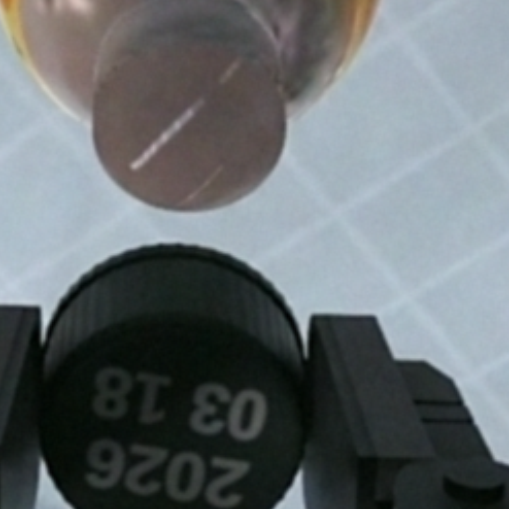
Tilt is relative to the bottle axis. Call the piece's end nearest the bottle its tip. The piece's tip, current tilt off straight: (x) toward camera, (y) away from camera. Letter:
y

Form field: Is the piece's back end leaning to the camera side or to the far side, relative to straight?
The back end leans 10.7° to the camera side.

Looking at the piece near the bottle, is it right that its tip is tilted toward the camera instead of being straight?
No

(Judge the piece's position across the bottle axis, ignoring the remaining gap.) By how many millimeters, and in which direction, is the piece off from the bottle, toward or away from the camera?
14.9 mm away from the camera

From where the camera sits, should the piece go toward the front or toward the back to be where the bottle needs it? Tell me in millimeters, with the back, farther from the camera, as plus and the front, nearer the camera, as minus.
-14.9 mm

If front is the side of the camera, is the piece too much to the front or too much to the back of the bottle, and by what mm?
Too much to the back, 14.9 mm.

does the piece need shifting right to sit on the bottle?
yes

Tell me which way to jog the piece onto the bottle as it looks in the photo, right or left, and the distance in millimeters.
Right, 2.2 millimeters

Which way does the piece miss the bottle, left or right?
left
